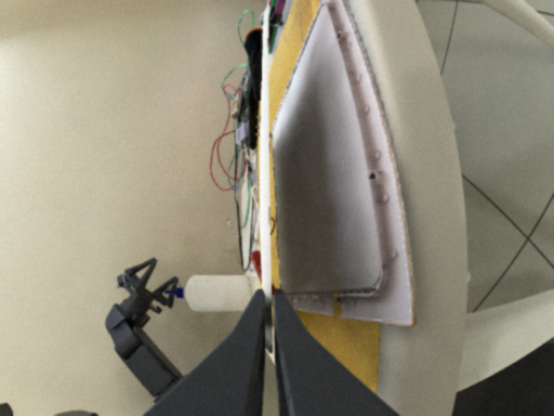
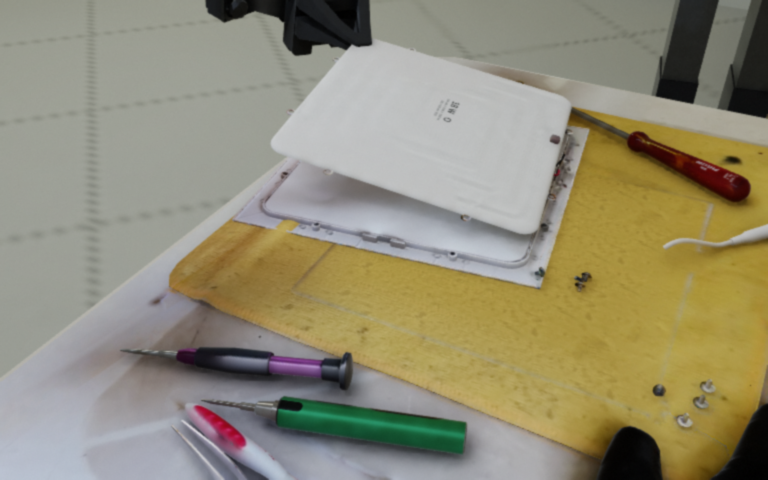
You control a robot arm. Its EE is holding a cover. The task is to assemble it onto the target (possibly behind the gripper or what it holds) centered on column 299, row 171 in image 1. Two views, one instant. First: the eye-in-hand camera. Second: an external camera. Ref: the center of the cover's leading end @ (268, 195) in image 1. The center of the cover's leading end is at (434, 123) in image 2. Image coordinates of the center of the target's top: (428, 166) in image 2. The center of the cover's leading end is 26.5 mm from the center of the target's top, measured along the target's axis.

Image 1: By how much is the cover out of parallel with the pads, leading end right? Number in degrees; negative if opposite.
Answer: 89

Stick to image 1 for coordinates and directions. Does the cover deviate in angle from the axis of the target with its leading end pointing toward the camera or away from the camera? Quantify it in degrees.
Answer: toward, 10°

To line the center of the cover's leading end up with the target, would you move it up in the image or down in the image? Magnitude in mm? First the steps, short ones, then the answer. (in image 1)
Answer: Leading end at (268, 195), target at (299, 171)
Gap along the axis ≈ 26.5 mm
Pushed straight on, it lands at (302, 195)
Its miss has a component of 24.3 px down in the image
Scale that way ≈ 1.28 px/mm
Offset = 24.3 / 1.28 = 19.0 mm
Final answer: up, 19.0 mm

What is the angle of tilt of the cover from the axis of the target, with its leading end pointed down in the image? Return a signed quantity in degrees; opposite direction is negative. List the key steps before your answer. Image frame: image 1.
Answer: Leading end at (268, 195)
10 mm back along its center line: (255, 195)
If it were straight, that would be at (255, 195)
The difference has a component of 0.4 px down in the image
At about 1.35 px/mm, that's 0.4 / 1.35 = 0.3 mm
Its back end leans asin(0.3 / 10) = 2° that way, so its leading end points up in the image
Final answer: -2

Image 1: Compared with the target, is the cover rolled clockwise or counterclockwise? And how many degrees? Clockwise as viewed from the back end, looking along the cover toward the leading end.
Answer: counterclockwise, 1°

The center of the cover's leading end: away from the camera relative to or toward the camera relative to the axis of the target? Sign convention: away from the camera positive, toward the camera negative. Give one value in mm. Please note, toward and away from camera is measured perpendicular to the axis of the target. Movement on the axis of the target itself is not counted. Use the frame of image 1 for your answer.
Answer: -10.1

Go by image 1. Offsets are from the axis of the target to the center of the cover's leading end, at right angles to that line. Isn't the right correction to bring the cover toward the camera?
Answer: No
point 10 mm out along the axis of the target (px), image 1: (287, 170)
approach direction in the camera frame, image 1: [0.98, 0.01, 0.21]
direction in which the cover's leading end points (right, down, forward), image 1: [1.00, -0.01, 0.03]
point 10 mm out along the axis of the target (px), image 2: (428, 155)
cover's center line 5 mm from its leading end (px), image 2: (436, 117)
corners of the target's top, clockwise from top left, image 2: (352, 92), (581, 128), (536, 274), (246, 212)
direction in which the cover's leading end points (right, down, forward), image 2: [-0.15, 0.73, 0.67]
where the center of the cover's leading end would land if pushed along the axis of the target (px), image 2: (433, 153)
